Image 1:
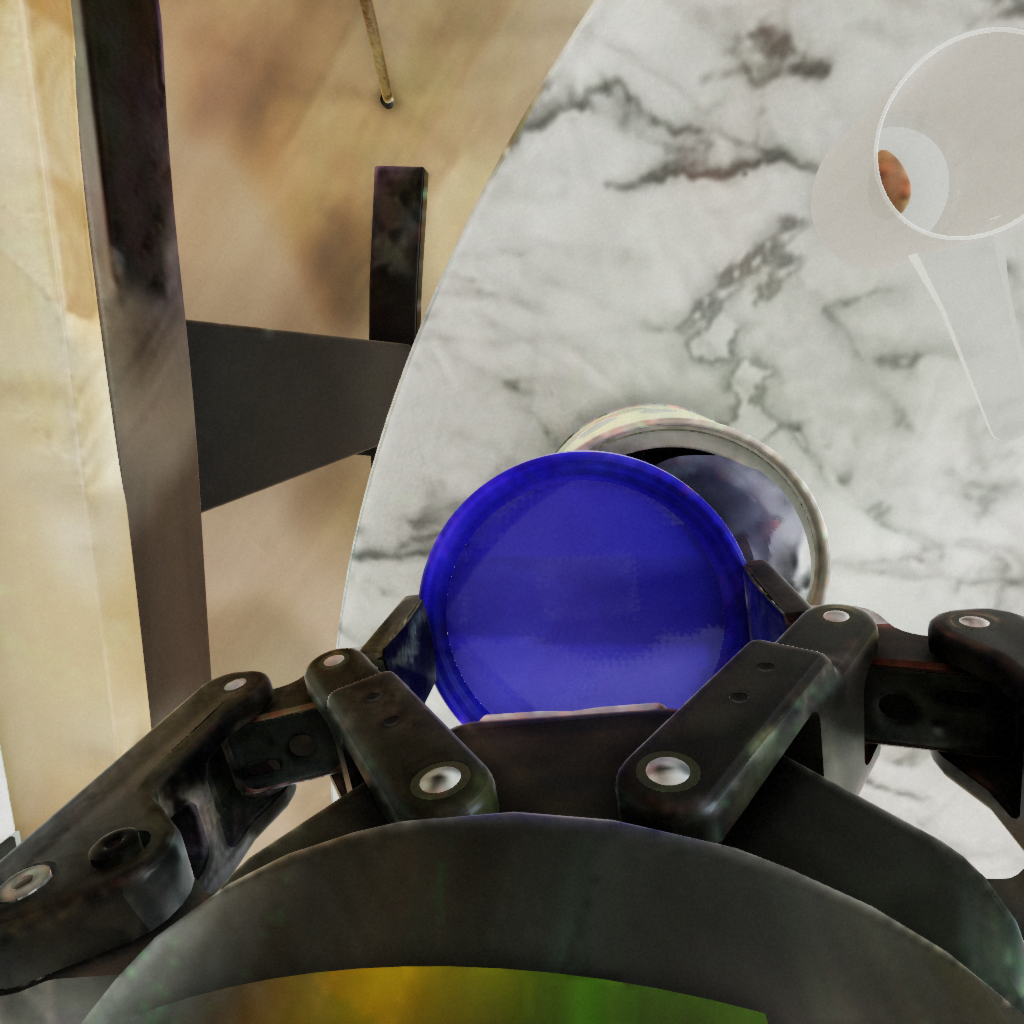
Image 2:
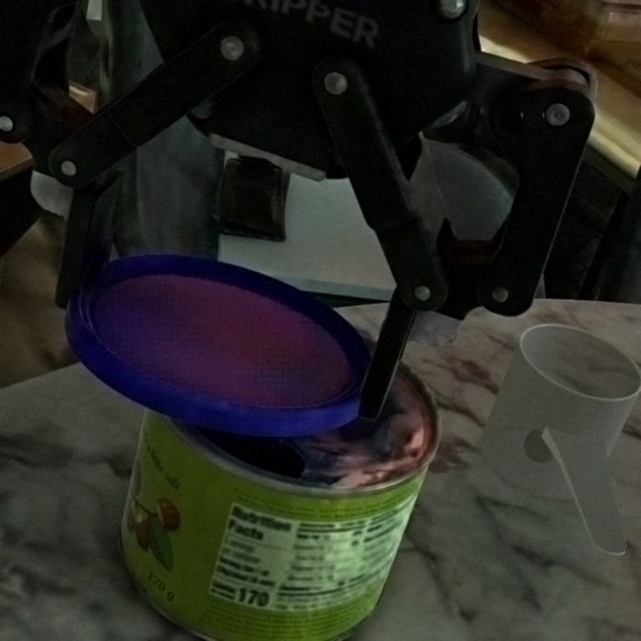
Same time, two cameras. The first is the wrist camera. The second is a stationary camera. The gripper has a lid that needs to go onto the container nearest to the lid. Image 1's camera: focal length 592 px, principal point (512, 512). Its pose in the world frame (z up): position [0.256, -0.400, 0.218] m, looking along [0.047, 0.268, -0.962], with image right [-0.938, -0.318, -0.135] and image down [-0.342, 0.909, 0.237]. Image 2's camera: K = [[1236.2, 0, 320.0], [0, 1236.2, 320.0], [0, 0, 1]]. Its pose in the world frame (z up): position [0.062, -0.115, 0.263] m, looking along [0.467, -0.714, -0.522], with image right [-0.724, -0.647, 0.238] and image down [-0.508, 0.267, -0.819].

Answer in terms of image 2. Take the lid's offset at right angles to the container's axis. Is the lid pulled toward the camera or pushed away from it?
pulled
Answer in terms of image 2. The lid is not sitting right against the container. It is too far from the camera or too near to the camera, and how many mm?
Too near to the camera, by 2.7 mm.
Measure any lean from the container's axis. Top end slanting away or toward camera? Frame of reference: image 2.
away
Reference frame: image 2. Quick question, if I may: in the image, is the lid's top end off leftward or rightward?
It is off 2° rightward.
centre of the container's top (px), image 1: (666, 574)
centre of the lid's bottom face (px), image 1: (581, 615)
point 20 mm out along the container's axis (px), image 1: (676, 602)
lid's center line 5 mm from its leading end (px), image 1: (580, 621)
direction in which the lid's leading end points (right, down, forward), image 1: [0.13, -0.11, 0.98]
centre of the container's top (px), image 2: (299, 391)
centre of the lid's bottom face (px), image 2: (220, 349)
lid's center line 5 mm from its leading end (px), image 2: (225, 334)
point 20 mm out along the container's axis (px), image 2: (316, 333)
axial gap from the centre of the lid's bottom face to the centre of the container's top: 8.5 mm
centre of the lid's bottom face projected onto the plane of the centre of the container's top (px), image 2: (214, 374)
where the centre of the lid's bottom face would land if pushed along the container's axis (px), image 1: (581, 603)
